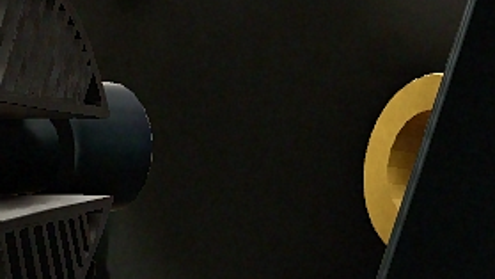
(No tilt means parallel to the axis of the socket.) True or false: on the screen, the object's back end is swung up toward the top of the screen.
False
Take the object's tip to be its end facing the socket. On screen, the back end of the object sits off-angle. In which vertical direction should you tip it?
Up
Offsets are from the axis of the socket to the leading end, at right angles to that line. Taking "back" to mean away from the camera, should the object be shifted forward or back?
forward
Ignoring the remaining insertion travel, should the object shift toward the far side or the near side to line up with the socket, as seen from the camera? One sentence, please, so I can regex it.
It should shift toward the near side.
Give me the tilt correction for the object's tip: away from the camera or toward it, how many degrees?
Toward the camera, 8.0°
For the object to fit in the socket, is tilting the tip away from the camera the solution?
No
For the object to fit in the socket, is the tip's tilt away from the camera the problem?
Yes
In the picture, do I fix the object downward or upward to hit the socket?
Fix it upward in the picture.
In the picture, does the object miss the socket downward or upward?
It misses downward in the picture.
